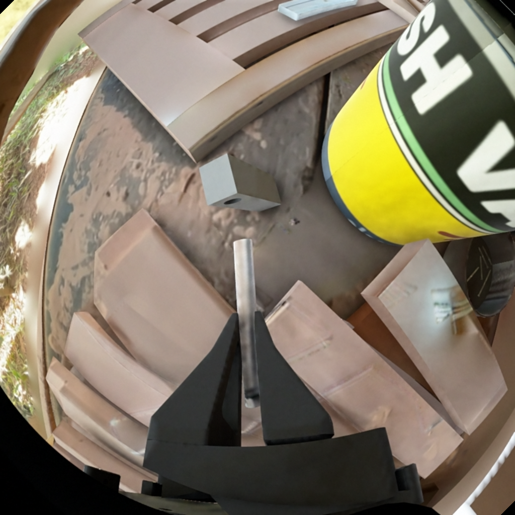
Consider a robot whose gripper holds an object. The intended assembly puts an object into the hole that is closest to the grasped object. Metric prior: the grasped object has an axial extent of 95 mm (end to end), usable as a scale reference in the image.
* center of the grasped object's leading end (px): (242, 240)
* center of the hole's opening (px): (232, 201)
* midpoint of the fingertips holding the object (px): (247, 318)
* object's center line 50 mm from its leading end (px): (249, 329)
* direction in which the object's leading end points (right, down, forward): [-0.07, -0.98, 0.20]
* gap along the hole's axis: 27.4 mm
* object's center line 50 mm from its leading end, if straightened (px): (264, 323)
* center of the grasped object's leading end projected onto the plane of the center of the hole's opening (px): (231, 195)

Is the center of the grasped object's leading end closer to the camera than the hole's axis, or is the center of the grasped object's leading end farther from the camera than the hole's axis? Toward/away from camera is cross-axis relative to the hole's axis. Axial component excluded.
closer

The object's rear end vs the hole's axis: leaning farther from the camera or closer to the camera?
closer

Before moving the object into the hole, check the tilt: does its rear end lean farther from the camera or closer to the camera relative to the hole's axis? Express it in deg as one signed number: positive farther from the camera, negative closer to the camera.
-11

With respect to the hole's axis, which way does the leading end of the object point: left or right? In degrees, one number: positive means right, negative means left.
+10
